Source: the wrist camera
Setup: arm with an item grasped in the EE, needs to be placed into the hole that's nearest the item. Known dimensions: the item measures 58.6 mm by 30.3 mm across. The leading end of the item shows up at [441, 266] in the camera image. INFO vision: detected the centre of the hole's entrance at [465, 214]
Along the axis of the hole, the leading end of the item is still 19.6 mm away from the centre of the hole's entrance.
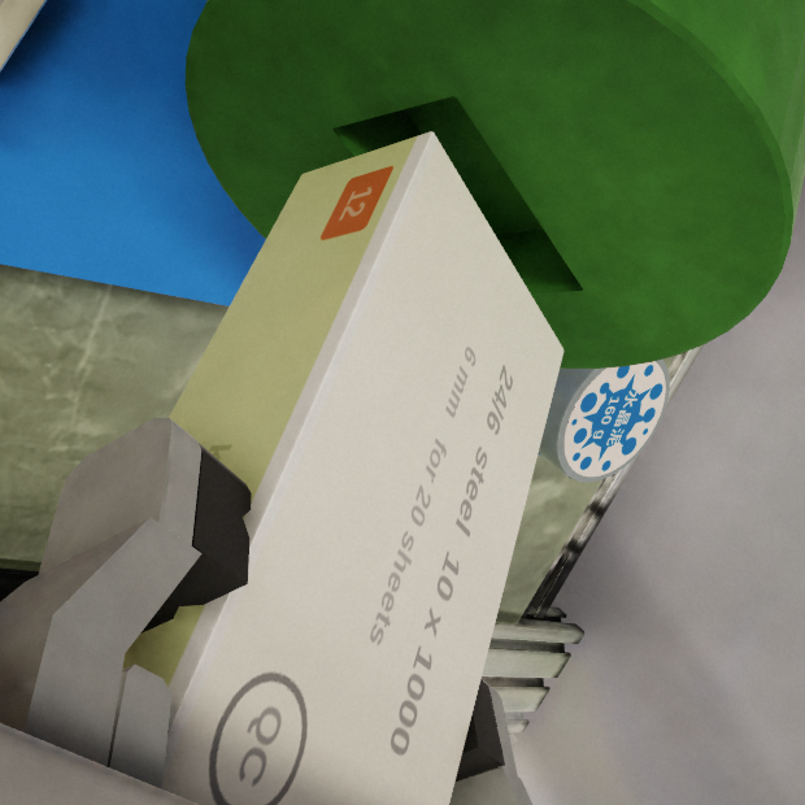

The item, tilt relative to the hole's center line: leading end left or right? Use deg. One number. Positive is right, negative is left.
-1

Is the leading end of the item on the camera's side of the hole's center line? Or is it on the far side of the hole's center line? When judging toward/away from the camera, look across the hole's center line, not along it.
camera's side

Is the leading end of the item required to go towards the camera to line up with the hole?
no

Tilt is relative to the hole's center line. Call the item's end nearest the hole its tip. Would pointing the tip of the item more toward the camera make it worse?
No

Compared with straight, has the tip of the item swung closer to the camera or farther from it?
farther

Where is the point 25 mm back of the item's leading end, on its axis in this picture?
[404, 362]

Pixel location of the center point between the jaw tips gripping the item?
[325, 588]

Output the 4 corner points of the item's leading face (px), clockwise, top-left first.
[301, 172], [433, 128], [565, 349], [446, 364]

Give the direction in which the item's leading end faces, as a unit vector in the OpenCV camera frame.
[0.29, -0.81, 0.51]

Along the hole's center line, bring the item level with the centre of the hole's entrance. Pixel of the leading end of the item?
[470, 191]
